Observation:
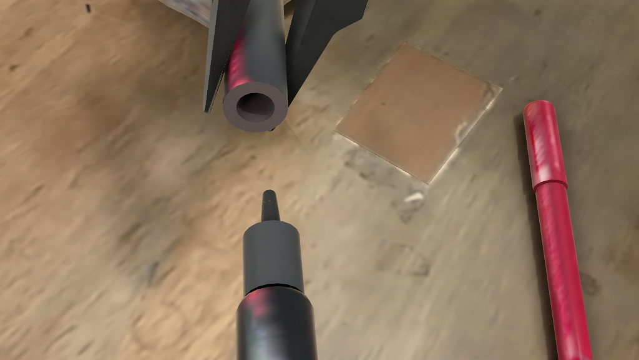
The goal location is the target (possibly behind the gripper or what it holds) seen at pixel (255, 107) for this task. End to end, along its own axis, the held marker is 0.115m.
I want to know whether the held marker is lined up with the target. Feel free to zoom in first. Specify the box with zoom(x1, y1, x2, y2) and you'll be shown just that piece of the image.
zoom(80, 50, 360, 330)
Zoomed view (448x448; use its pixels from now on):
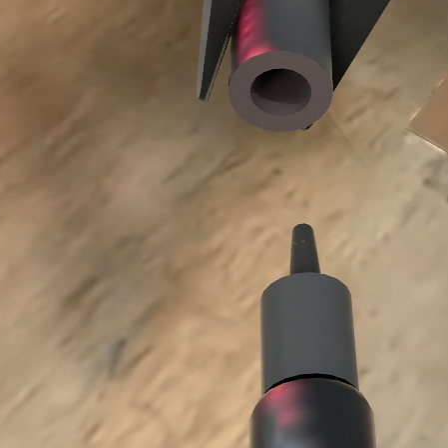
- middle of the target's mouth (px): (280, 92)
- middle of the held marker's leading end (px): (302, 229)
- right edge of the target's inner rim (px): (311, 92)
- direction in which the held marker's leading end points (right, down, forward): [-0.08, -0.73, 0.68]
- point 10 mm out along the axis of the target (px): (280, 138)
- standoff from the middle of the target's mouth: 23.4 mm
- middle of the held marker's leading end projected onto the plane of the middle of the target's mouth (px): (301, 115)
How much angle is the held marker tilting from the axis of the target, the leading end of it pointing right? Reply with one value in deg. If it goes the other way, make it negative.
-1
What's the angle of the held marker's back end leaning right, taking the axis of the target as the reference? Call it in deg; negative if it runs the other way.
1
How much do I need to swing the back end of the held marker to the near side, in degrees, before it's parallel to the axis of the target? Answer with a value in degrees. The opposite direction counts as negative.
1
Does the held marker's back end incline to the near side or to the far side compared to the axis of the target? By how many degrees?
1° to the far side
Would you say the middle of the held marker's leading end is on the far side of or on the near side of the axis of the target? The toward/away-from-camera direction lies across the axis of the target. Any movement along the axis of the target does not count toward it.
far side
